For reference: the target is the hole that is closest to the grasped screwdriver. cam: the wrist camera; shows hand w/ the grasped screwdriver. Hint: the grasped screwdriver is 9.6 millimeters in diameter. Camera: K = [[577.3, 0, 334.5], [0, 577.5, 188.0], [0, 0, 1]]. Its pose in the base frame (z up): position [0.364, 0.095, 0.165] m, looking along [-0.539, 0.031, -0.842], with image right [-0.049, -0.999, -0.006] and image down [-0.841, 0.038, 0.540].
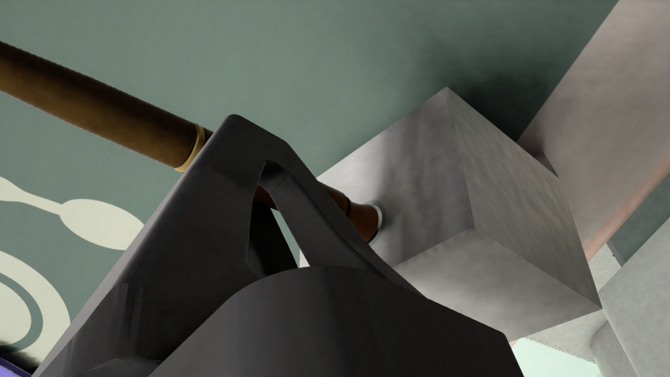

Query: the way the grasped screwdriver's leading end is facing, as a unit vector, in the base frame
[-0.65, -0.69, -0.32]
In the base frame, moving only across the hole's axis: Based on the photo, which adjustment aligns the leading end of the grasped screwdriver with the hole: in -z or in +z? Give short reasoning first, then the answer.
Move down in the image ≈ 0.1 mm, along [-0.70, 0.51, 0.50]
Move away from the camera ≈ 5.2 mm, along [-0.23, 0.51, -0.83]
z: 0.1 × 0.5 + 5.2 × -0.83 = -4.3 mm
=> -z
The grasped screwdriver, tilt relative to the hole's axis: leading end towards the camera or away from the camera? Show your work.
Leading end at (365, 225)
50 mm back along its center line: (177, 143)
If it were straight, that would be at (180, 125)
The difference has a component of 5.3 px towards the camera
At about 1.66 px/mm, that's 5.3 / 1.66 = 3.2 mm
Its back end leans asin(3.2 / 50) = 4° that way, so its leading end points away from the camera
=> Away
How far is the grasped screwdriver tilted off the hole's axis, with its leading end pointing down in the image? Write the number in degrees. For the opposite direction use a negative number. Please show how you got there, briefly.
Leading end at (365, 225)
50 mm back along its center line: (177, 143)
If it were straight, that would be at (180, 125)
The difference has a component of 16.9 px down in the image
At about 5.36 px/mm, that's 16.9 / 5.36 = 3.2 mm
Its back end leans asin(3.2 / 50) = 4° that way, so its leading end points up in the image
=> -4
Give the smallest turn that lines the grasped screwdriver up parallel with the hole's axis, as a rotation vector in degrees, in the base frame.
[-3, 4, -1]
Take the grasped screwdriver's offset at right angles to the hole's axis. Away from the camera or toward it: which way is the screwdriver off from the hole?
toward
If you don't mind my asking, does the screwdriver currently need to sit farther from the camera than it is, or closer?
farther
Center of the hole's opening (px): (365, 225)
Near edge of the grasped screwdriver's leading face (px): (377, 231)
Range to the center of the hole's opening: 14.4 cm
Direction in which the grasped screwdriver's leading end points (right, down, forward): [0.72, 0.34, 0.60]
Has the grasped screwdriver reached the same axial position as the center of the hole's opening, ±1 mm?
No
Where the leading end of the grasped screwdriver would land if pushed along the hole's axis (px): (377, 231)
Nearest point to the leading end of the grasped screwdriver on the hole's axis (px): (353, 219)
